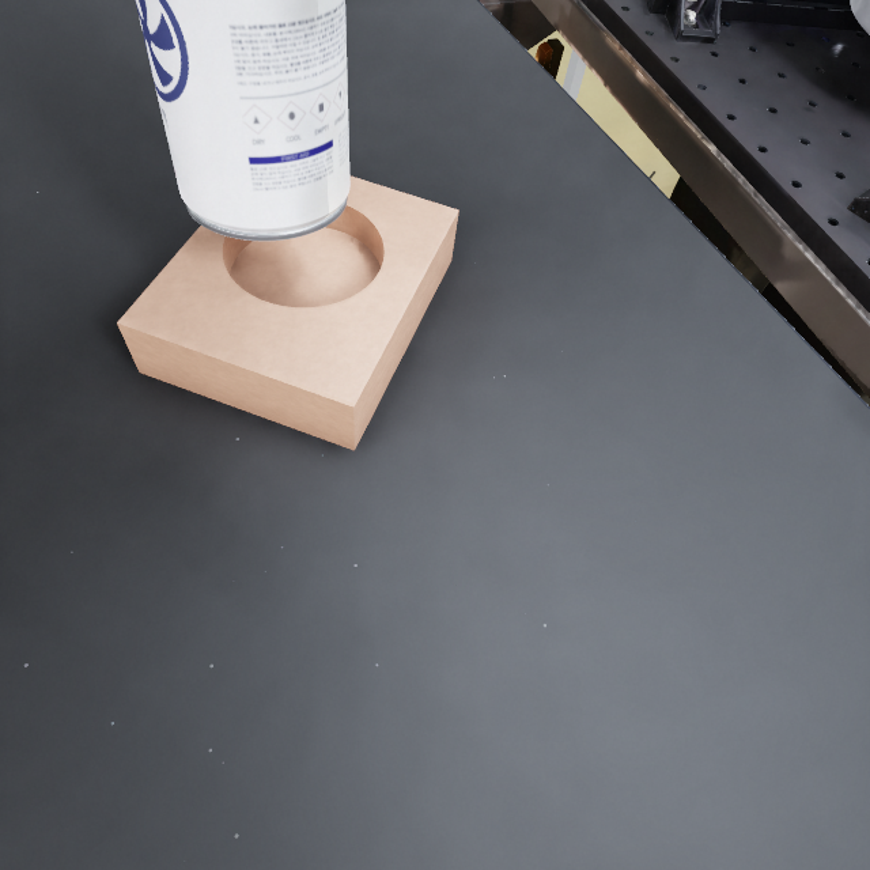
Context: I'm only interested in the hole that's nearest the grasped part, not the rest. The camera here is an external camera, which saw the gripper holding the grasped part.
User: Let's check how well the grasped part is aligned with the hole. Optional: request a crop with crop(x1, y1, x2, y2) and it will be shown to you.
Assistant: crop(0, 0, 520, 520)
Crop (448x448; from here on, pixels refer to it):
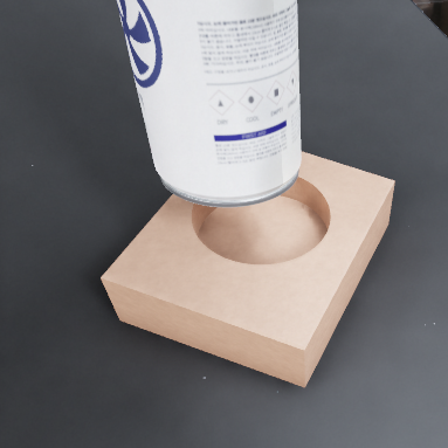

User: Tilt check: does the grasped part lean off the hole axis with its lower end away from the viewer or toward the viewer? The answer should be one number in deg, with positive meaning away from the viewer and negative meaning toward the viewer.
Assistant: -9

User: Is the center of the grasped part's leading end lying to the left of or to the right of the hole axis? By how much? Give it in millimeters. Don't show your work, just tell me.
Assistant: Left, 11.6 mm

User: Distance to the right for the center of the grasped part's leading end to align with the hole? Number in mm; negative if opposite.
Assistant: 11.6
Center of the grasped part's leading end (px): [230, 170]
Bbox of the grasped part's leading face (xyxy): [159, 137, 299, 208]
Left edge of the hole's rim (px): [191, 218]

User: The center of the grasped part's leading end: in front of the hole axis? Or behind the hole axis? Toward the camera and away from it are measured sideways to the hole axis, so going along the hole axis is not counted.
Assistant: In front
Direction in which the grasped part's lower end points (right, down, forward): [-0.07, 0.66, 0.75]
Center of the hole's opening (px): [262, 213]
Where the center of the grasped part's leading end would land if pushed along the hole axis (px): [238, 221]
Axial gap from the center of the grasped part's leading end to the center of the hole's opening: 29.0 mm
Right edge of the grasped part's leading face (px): [298, 167]
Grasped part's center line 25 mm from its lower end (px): [223, 111]
